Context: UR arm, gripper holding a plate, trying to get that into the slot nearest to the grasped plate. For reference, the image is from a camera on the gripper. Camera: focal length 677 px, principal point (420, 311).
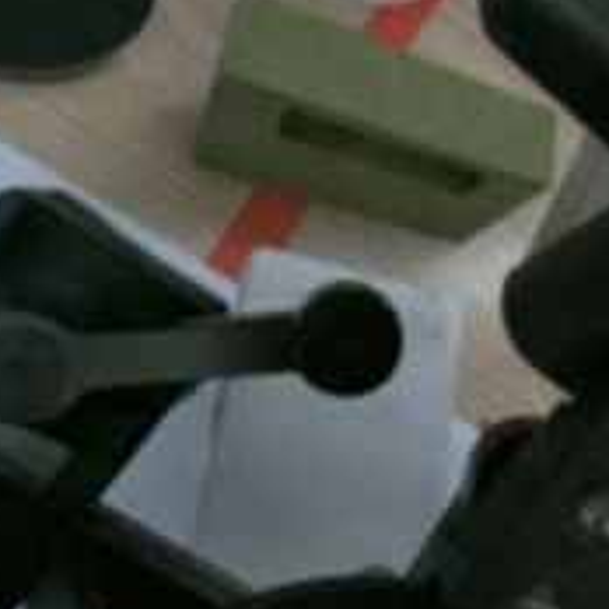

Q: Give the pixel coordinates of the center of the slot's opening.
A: (384, 156)
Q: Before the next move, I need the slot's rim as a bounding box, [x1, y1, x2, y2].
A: [273, 106, 490, 196]
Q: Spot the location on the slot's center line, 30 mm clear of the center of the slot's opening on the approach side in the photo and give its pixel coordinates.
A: (371, 244)
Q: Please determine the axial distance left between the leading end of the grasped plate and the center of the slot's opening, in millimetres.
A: 44.3 mm
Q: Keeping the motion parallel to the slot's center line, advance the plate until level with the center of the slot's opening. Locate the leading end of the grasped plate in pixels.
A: (381, 137)
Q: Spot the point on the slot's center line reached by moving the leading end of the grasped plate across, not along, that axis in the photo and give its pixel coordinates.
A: (364, 288)
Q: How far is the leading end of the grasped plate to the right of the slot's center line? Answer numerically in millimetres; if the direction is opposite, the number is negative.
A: -1.9
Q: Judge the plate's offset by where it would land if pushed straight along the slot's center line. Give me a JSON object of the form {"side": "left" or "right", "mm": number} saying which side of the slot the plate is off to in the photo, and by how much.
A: {"side": "left", "mm": 1.9}
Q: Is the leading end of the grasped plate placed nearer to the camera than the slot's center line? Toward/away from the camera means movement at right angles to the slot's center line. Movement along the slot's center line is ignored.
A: yes
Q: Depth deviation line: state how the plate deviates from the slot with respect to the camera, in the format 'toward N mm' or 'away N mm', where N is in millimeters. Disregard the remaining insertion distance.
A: toward 10.9 mm
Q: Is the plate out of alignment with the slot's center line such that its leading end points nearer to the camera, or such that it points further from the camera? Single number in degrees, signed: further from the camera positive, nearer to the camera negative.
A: 0
